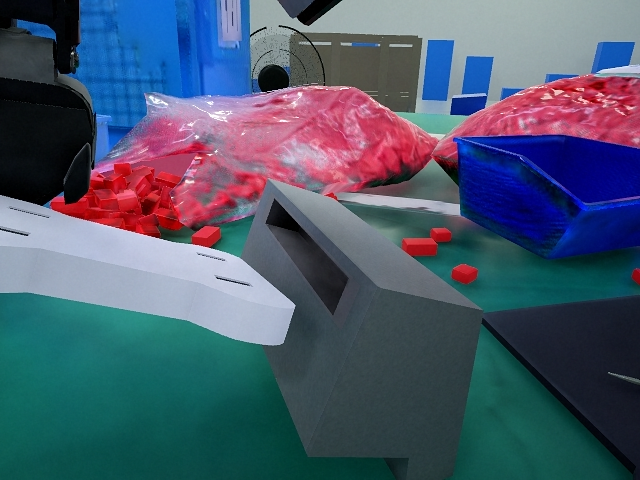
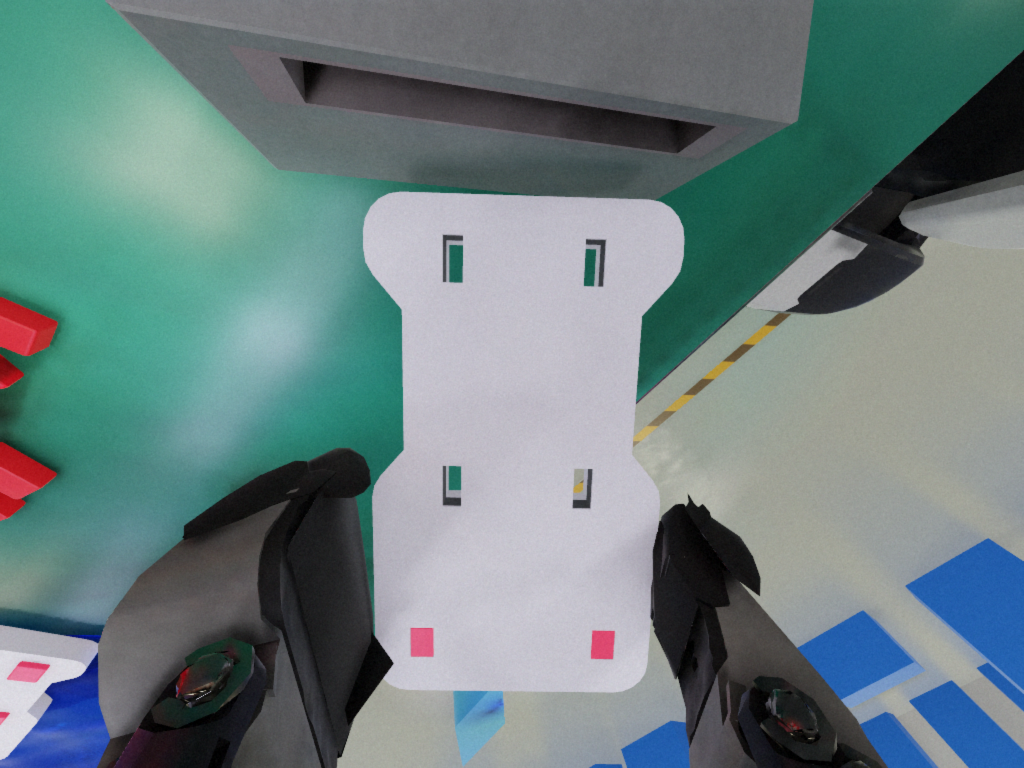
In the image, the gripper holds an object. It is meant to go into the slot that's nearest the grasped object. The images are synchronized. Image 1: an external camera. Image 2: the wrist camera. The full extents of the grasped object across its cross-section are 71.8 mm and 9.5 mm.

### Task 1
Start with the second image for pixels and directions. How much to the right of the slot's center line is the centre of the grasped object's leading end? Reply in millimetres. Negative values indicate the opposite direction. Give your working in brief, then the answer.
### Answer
Leading end at (524, 203), slot at (518, 115)
Gap along the axis ≈ 9.5 mm
Pushed straight in, it lands at (525, 159)
Its miss has a component of 8.2 px to the right
Scale that way ≈ 4.89 px/mm
Offset = 8.2 / 4.89 = 1.7 mm
=> 1.7
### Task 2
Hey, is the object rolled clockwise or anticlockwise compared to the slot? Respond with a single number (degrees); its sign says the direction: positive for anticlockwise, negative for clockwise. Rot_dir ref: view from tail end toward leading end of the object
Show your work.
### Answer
Across its leading end, its midline runs from (386, 199) to (661, 207)
Matched to the slot, that would run from (379, 187) to (648, 216)
So it's rolled about 12° anticlockwise
=> 12
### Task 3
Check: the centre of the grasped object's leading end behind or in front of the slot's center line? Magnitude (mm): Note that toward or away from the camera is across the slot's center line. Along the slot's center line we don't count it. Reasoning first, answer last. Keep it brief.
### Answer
The second image: leading end at (524, 203), slot at (518, 115)
The first image: leading end at (258, 291), slot at (297, 244)
Let g be the gap along the axis, d the offset away from the second image's camera, and s the offset to the right in the second image
s ≈ 1.7 mm
In the second image it looks 16.4 mm out along the axis: 0.89 g + 0.46 d - 0.01 s = 16.4
In the first image it looks 17.5 mm across the axis (down is positive): 1.0 d + 0.06 s = 17.5
Solving: g = 9.5 mm, d = 17.4 mm
=> 17.4 mm behind
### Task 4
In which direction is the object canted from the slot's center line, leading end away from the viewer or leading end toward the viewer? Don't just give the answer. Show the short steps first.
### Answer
Leading end at (524, 203)
50 mm back along its center line: (518, 414)
If it were straight, that would be at (520, 412)
The difference has a component of 1.5 px toward the viewer
At about 0.96 px/mm, that's 1.5 / 0.96 = 1.6 mm
Its tail end leans asin(1.6 / 50) = 2° that way, so its leading end points away from the viewer
=> Away
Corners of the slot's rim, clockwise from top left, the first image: (274, 198), (348, 278), (333, 315), (265, 223)
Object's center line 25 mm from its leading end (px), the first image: (180, 274)
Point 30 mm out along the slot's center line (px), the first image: (208, 222)
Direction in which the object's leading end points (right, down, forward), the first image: [0.86, 0.25, 0.44]
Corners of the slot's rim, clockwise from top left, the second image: (279, 57), (716, 126), (677, 153), (305, 103)
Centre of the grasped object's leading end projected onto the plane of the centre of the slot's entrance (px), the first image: (285, 296)
